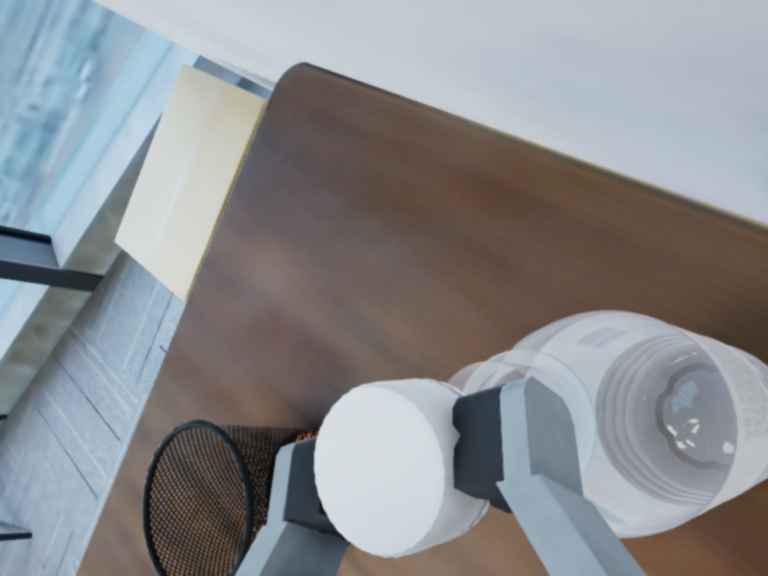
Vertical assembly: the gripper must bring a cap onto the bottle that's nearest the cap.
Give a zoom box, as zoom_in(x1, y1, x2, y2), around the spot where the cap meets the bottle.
zoom_in(340, 206, 710, 576)
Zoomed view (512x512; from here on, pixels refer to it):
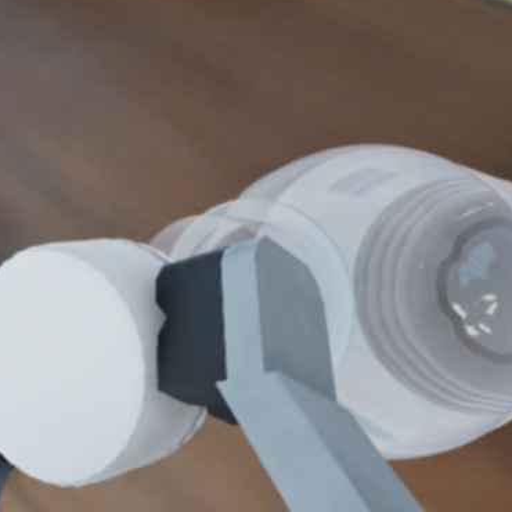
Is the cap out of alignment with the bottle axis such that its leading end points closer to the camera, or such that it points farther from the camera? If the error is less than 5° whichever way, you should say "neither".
neither
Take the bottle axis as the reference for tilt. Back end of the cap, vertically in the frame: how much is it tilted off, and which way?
3°, down
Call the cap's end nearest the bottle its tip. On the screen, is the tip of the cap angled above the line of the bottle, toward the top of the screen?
Yes
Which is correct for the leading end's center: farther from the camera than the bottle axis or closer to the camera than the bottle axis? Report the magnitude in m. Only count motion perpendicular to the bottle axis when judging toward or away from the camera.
0.0092 m farther
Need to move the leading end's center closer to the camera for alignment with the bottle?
Yes
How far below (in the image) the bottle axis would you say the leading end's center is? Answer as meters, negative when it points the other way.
0.0053
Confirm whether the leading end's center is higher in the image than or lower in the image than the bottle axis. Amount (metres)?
0.0053 m lower
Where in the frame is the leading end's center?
(123, 348)
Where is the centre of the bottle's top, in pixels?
(248, 302)
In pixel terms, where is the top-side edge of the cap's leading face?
(110, 239)
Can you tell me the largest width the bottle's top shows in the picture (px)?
212
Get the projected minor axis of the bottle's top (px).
188
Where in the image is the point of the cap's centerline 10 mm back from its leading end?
(83, 356)
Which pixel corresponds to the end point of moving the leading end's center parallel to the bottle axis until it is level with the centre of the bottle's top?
(201, 340)
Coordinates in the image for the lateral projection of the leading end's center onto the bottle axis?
(174, 305)
